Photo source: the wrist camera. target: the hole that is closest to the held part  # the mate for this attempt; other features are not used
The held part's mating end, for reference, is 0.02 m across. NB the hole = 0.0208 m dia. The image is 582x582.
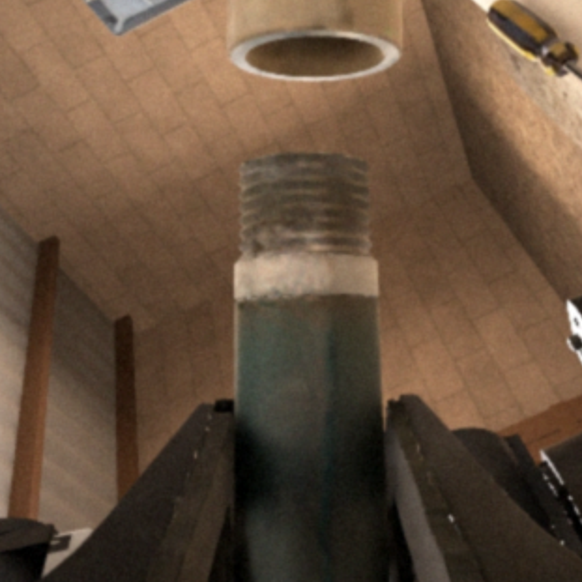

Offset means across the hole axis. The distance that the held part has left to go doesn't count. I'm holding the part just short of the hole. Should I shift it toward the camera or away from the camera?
I should shift it away from the camera.
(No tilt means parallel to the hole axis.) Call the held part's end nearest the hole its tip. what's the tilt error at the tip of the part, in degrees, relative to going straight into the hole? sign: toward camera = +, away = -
-7°
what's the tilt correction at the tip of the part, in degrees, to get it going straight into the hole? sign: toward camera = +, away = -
+7°
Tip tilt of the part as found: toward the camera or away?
As found, the tip is tilted 7° away from the camera.
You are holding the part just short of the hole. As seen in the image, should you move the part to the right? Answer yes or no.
Yes
